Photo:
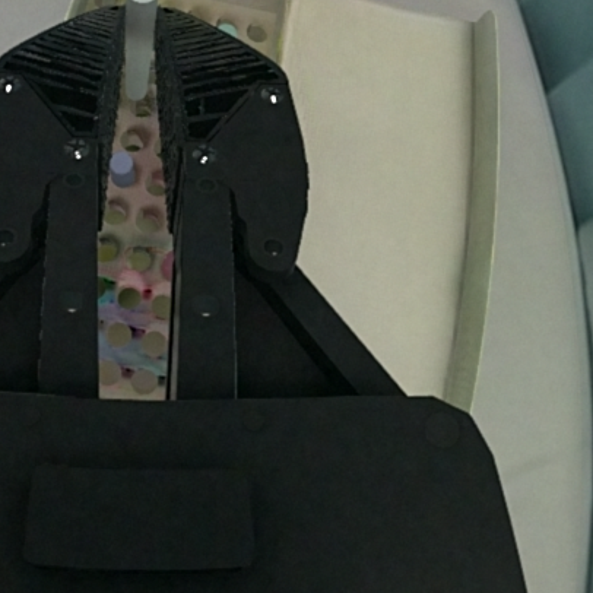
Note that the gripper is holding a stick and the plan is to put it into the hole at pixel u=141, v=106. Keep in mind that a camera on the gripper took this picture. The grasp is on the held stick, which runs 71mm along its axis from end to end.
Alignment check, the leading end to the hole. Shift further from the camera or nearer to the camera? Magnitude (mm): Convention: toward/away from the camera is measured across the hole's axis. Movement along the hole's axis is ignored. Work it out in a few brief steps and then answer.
Leading end at (135, 90), hole at (141, 106)
Gap along the axis ≈ 3.1 mm
Pushed straight in, it lands at (135, 94)
Its miss has a component of 12.2 px further from the camera
Scale that way ≈ 2.52 px/mm
Offset = 12.2 / 2.52 = 4.8 mm
Answer: 4.8 mm nearer

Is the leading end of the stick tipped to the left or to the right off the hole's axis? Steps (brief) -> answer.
Leading end at (135, 90)
50 mm back along its center line: (140, 26)
If it were straight, that would be at (134, 26)
The difference has a component of 5.5 px to the right
At about 3.43 px/mm, that's 5.5 / 3.43 = 1.6 mm
Its back end leans asin(1.6 / 50) = 2° that way, so its leading end points to the left
Answer: left

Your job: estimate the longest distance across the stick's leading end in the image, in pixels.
22

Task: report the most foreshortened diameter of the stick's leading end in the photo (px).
20

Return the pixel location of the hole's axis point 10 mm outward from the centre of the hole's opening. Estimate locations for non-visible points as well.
(141, 96)

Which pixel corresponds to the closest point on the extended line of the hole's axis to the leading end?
(141, 103)
